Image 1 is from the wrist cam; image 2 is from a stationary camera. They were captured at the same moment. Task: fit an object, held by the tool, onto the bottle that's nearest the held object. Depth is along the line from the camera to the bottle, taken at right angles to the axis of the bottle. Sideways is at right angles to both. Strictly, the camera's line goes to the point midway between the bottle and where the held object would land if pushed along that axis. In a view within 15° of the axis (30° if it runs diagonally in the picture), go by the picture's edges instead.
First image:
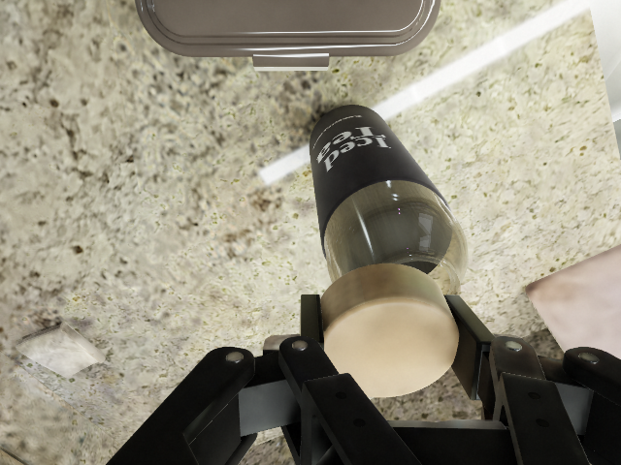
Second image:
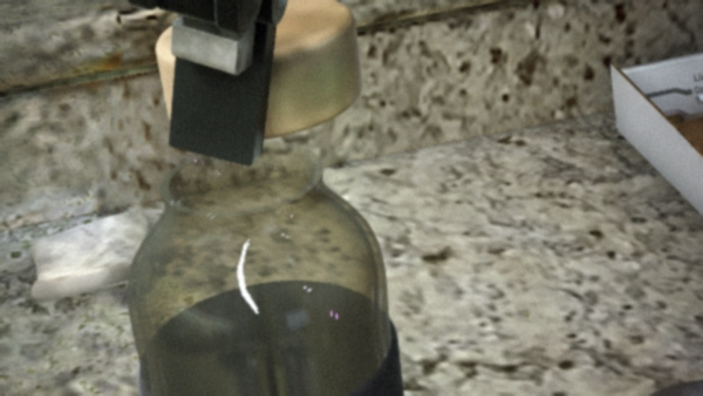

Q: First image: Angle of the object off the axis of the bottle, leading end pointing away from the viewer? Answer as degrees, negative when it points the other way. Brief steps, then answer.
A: Leading end at (379, 312)
20 mm back along its center line: (388, 351)
If it were straight, that would be at (390, 349)
The difference has a component of 1.1 px away from the viewer
At about 2.08 px/mm, that's 1.1 / 2.08 = 0.5 mm
Its back end leans asin(0.5 / 20) = 1° that way, so its leading end points toward the viewer
So: -1
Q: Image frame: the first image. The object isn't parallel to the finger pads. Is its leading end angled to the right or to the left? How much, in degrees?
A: 0°
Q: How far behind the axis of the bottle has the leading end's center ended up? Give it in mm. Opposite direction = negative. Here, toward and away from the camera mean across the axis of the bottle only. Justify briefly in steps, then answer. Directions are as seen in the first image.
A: The first image: leading end at (379, 312), bottle at (412, 297)
The second image: leading end at (267, 104), bottle at (241, 176)
Let g be the gap along the axis, d the offset away from the first image's camera, and s the offset to the right in the first image
s ≈ -14.4 mm
In the first image it looks 1.1 mm out along the axis: 0.65 g + 0.76 d + 0.05 s = 1.1
In the second image it looks 17.2 mm out along the axis: 0.9 g + 0.02 d - 0.43 s = 17.2
Solving: g = 12.4 mm, d = -8.2 mm
So: -8.2
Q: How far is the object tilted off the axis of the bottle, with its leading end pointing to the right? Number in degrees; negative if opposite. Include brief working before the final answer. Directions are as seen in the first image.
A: Leading end at (379, 312)
20 mm back along its center line: (388, 351)
If it were straight, that would be at (390, 349)
The difference has a component of 2.2 px to the left
At about 2.86 px/mm, that's 2.2 / 2.86 = 0.8 mm
Its back end leans asin(0.8 / 20) = 2° that way, so its leading end points to the right
So: 2
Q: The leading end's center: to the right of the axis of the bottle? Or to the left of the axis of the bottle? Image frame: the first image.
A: Left
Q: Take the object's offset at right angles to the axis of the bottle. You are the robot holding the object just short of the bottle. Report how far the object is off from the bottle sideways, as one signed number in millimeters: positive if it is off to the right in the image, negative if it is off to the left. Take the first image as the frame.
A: -14.4 mm
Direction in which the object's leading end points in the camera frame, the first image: [-0.02, -0.52, 0.86]
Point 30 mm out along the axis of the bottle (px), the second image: (224, 65)
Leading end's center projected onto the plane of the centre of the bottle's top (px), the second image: (273, 148)
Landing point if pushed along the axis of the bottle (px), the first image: (374, 293)
